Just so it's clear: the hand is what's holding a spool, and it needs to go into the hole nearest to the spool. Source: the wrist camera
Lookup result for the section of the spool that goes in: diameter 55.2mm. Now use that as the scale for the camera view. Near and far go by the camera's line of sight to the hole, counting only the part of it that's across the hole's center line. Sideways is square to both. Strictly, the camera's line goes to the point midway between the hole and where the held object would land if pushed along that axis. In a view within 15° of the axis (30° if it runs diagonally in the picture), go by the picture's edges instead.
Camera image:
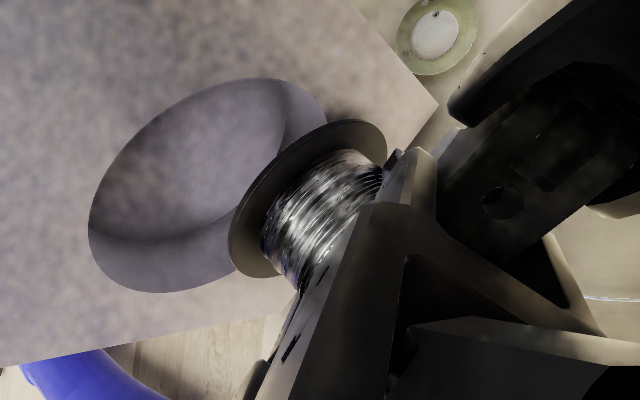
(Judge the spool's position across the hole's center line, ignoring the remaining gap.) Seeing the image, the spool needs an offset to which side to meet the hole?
The left
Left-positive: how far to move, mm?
14 mm
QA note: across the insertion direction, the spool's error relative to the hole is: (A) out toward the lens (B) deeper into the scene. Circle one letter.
B
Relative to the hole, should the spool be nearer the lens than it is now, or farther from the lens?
Nearer
